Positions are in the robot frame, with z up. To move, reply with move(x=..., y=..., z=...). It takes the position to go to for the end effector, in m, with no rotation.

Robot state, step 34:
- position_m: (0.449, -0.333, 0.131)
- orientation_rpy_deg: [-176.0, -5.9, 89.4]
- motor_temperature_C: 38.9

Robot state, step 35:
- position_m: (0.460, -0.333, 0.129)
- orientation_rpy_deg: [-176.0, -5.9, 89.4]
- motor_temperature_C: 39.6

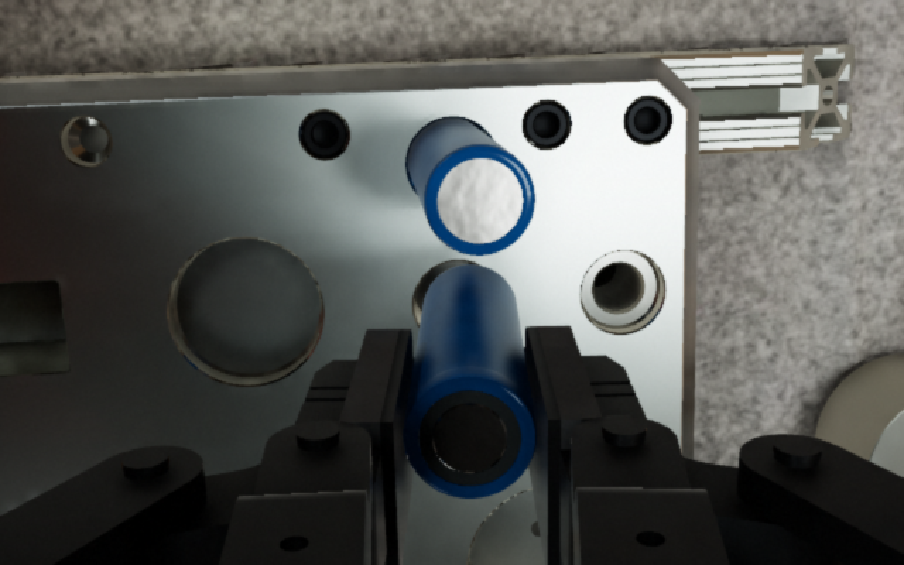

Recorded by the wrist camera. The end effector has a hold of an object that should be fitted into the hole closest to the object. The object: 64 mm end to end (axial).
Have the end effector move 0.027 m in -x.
move(x=0.433, y=-0.333, z=0.129)
